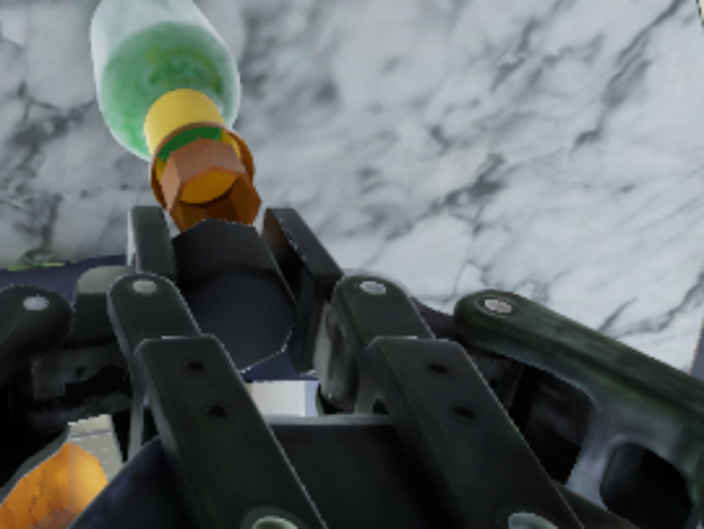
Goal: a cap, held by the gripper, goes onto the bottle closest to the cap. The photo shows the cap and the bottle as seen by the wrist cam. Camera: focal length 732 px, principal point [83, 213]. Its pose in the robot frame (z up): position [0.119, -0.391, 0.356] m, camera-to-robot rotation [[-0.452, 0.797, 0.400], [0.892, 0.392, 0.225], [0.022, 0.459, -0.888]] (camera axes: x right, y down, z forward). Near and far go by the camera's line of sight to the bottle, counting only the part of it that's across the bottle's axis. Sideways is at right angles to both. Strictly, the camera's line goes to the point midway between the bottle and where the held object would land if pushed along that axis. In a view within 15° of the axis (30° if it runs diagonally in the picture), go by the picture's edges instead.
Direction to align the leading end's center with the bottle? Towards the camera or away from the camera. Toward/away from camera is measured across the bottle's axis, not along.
towards
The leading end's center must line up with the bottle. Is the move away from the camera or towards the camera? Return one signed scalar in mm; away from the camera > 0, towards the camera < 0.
-6
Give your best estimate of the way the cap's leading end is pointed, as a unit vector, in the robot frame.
[0.01, 0.01, -1.00]
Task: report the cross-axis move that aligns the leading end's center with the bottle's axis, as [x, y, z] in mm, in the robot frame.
[-7.8, -0.9, 0.0]
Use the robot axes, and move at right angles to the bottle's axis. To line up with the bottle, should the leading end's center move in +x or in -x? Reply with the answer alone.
-x
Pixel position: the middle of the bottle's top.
[215, 208]
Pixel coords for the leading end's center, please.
[213, 268]
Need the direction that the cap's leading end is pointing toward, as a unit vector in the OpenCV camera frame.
[-0.02, -0.44, 0.90]
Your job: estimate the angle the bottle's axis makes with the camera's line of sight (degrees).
29°
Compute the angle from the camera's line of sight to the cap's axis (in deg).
33°
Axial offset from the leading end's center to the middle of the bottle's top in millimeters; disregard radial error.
15 mm
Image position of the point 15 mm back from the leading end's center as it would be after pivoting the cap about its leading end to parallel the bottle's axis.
[226, 306]
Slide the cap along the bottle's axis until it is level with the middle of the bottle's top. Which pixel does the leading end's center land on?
[202, 235]
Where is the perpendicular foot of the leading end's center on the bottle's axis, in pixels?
[228, 239]
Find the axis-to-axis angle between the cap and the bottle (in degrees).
1°
